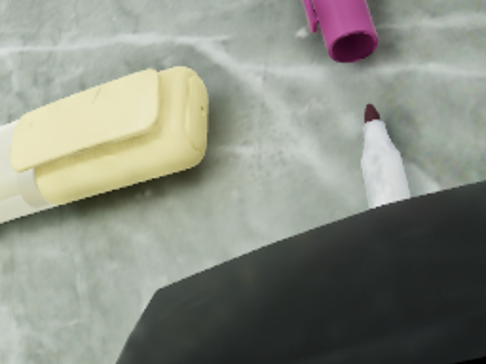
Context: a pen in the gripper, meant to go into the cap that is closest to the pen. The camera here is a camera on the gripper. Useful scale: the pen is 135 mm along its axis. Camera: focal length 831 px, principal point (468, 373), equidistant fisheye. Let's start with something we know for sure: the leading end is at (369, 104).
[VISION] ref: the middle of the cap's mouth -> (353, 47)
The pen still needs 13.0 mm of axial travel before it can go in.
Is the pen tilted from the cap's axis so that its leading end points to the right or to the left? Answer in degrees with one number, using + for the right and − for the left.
4
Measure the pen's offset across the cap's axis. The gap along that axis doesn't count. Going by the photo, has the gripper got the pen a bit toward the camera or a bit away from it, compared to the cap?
A bit away from the camera, 3.1 mm.
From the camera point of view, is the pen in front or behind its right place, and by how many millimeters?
Behind, 3.1 mm
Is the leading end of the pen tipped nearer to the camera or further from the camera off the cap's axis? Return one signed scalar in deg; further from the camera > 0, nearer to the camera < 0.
3
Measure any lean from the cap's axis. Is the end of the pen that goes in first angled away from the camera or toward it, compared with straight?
away
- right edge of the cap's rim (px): (375, 40)
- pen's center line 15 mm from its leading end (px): (381, 164)
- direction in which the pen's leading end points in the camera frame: [-0.22, -0.93, 0.28]
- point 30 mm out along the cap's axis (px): (390, 165)
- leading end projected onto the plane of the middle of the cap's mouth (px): (354, 56)
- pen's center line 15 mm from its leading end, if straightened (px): (388, 164)
